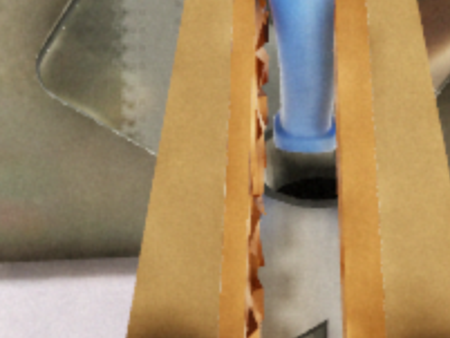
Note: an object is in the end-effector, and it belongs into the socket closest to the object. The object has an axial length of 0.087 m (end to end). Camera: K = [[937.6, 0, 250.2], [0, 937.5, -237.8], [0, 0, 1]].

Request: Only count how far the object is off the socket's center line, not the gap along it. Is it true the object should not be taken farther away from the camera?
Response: Yes
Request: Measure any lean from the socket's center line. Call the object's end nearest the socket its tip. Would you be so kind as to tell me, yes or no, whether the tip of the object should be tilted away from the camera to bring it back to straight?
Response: Yes
